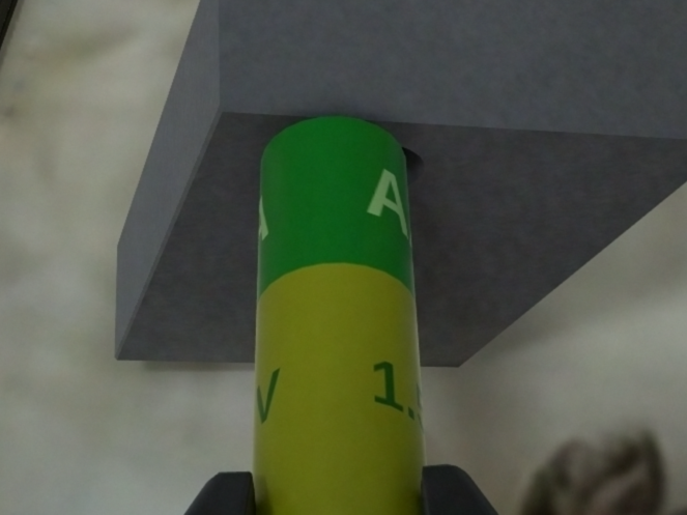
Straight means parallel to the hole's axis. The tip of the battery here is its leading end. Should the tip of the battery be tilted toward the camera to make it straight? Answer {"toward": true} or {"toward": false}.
{"toward": true}
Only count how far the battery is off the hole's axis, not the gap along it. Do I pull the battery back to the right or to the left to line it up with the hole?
right
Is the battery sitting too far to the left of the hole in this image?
Yes
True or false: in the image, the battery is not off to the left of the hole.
False
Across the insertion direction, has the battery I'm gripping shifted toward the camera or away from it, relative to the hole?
It has shifted toward the camera.
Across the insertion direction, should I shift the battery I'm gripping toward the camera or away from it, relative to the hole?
I should shift it away from the camera.
